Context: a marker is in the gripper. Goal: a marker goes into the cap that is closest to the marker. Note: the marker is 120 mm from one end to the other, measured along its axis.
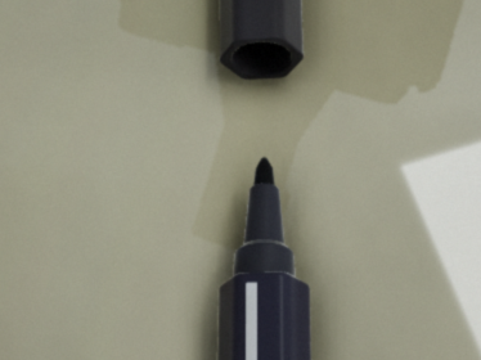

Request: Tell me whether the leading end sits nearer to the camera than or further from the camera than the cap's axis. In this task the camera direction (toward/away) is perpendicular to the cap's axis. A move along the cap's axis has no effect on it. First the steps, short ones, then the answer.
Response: Leading end at (264, 157), cap at (261, 59)
Gap along the axis ≈ 16.3 mm
Pushed straight in, it lands at (262, 49)
Its miss has a component of 9.8 px nearer to the camera
Scale that way ≈ 4.15 px/mm
Offset = 9.8 / 4.15 = 2.4 mm
So: Nearer
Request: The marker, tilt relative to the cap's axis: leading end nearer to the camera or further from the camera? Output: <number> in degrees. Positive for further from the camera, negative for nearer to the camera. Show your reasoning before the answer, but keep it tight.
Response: If it were straight, the marker would be seen about 62° from end-on
It's seen about 62° from end-on
Its tail end leans 62 - 62 = 0°
So: 0
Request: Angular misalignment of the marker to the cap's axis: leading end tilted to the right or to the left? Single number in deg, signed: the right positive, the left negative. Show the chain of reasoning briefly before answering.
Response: Leading end at (264, 157)
20 mm back along its center line: (264, 304)
If it were straight, that would be at (267, 304)
The difference has a component of 2.9 px to the left
At about 8.3 px/mm, that's 2.9 / 8.3 = 0.3 mm
Its tail end leans asin(0.3 / 20) = 1° that way, so its leading end points to the right
So: 1
